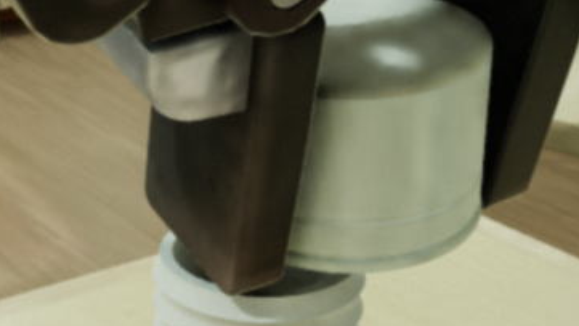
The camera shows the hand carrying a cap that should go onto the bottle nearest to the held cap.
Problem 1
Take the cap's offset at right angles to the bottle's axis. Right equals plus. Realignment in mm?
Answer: -10.3 mm
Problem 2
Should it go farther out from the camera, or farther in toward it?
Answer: Farther in toward the camera, 4.4 mm.
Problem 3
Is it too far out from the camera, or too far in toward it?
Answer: Too far out from the camera, 4.4 mm.
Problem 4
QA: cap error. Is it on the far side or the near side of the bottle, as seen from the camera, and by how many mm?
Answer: Far side, 4.4 mm
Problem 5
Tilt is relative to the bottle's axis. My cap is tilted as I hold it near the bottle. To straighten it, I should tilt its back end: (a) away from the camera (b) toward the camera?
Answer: a
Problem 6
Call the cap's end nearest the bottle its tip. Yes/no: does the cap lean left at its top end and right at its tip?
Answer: yes
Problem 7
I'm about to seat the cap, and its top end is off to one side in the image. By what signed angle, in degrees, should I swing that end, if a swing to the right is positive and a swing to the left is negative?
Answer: 2°
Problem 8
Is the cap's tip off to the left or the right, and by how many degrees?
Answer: The right, 2°
